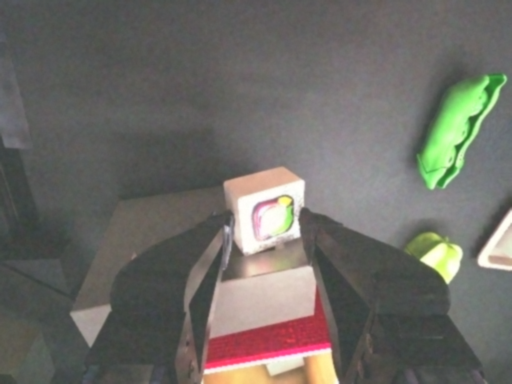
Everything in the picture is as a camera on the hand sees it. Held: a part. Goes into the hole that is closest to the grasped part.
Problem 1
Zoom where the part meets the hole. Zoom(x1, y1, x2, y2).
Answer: zoom(130, 120, 350, 340)
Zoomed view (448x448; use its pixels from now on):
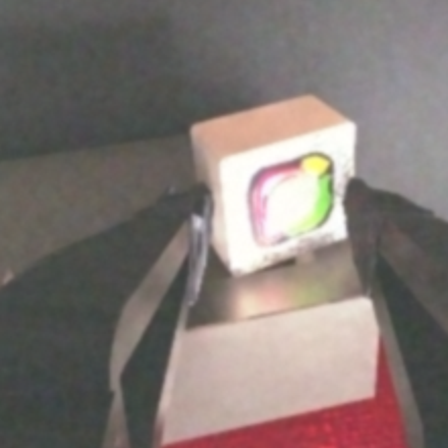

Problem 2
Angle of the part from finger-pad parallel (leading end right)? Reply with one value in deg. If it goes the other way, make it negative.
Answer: 4

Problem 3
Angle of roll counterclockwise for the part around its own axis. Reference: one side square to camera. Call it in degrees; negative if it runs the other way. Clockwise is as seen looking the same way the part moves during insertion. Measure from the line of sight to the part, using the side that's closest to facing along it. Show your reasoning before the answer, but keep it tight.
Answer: Across its leading end, its midline runs from (217, 256) to (332, 217)
Square to the camera, that would run from (212, 238) to (341, 234)
So it's rolled about 26° counterclockwise
Answer: 26

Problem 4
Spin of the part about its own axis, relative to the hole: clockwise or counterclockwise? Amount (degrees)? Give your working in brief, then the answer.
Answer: Across its leading end, its midline runs from (217, 256) to (332, 217)
Matched to the hole, that would run from (213, 247) to (338, 225)
So it's rolled about 14° counterclockwise
Answer: Counterclockwise, 14 degrees

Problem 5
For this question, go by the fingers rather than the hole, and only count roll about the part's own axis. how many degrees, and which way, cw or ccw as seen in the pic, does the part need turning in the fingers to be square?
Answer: 26° cw

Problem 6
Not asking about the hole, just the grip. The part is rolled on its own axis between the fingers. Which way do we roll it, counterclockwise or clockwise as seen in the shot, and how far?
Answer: Clockwise, 26°

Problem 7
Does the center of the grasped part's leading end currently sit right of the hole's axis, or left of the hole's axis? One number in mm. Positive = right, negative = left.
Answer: 11.2

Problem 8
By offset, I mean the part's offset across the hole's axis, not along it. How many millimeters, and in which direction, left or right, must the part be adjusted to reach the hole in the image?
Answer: 11.2 mm, left

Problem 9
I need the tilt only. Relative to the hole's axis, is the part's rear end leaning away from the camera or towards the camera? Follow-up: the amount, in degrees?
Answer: Away, 1 degree

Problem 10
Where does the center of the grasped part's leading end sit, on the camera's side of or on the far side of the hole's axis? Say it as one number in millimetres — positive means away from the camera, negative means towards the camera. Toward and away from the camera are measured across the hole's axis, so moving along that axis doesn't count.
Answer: 1.3

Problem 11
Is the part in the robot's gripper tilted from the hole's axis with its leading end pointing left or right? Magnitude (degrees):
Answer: Left, 1 degree

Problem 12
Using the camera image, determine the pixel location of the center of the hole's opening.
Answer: (238, 246)

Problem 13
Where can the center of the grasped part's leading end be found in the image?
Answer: (277, 236)

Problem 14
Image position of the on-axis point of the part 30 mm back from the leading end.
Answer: (273, 144)

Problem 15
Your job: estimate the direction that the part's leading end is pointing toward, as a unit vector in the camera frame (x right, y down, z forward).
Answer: [0.05, 0.87, 0.49]

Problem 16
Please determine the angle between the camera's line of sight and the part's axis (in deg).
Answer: 52 degrees

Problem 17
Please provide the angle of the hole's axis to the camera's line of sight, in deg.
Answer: 50 degrees

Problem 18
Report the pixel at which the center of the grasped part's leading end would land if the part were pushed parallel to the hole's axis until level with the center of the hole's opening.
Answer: (277, 241)

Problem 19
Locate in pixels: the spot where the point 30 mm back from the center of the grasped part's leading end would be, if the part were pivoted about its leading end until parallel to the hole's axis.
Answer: (272, 145)
